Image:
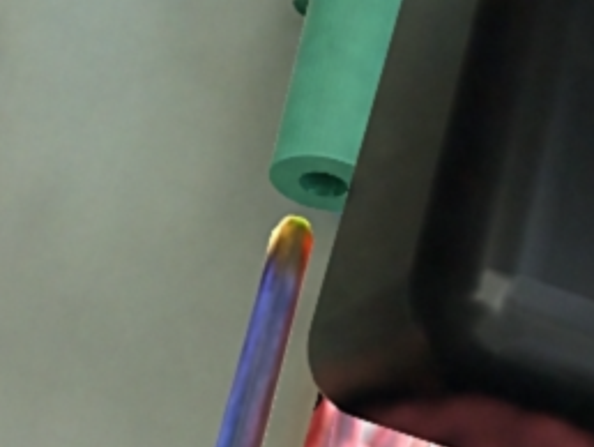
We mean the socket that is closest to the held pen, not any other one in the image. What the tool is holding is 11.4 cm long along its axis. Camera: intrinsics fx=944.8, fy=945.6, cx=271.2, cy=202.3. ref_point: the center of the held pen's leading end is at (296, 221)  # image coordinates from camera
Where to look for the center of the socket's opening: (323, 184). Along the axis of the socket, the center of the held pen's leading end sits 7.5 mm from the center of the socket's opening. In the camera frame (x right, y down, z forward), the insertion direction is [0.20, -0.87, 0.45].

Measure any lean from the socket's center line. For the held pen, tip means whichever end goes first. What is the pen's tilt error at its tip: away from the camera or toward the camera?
The tip is off by 4° toward the camera.
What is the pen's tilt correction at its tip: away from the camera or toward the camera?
The tip needs 4° away from the camera.
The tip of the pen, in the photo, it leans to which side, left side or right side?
right
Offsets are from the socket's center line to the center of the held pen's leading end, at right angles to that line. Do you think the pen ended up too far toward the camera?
No
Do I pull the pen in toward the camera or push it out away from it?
Pull it in toward the camera, 3.8 mm.
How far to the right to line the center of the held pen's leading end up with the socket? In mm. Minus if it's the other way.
3.7
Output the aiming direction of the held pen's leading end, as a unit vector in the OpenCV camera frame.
[0.24, -0.89, 0.38]
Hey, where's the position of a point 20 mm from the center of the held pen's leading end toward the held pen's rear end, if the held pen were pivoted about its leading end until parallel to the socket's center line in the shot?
(277, 312)
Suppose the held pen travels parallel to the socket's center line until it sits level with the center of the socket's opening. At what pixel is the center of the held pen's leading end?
(303, 189)
